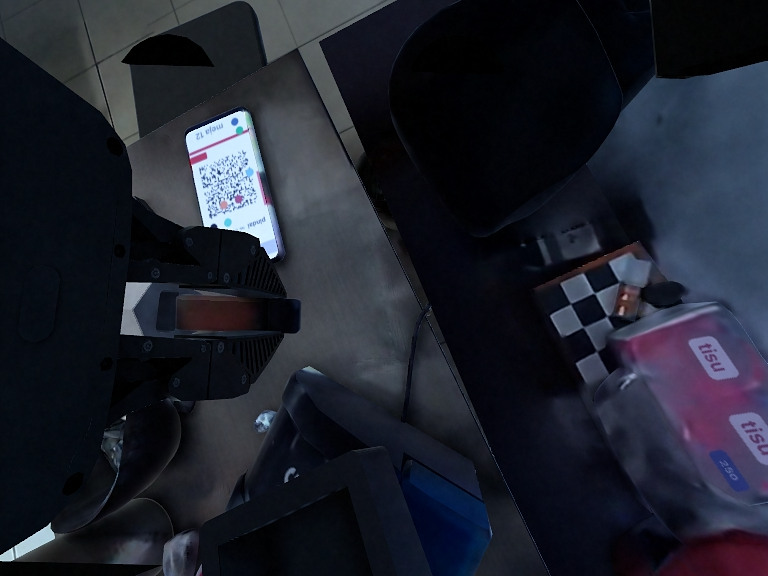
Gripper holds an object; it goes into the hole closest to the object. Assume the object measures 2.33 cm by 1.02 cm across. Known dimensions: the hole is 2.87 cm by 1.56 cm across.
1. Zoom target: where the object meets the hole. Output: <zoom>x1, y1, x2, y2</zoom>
<zoom>100, 220, 280, 400</zoom>
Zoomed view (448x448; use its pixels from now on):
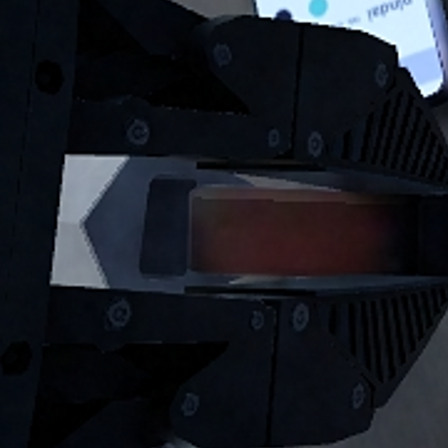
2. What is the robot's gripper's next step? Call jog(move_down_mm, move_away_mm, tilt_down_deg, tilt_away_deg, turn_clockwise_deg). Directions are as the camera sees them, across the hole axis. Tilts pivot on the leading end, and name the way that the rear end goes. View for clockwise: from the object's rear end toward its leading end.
jog(0.0, -0.2, 1, -7, 7)
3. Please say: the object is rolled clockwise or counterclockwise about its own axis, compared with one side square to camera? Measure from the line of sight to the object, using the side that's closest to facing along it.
counterclockwise
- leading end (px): (195, 228)
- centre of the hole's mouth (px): (169, 227)
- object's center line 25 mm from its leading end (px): (286, 231)
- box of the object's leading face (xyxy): [182, 186, 207, 271]
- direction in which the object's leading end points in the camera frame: [-1.00, -0.03, 0.05]
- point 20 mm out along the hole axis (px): (235, 230)
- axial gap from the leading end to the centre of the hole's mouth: 7.7 mm
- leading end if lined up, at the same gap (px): (194, 228)
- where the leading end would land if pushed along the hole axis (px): (170, 227)
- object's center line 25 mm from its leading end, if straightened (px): (278, 232)
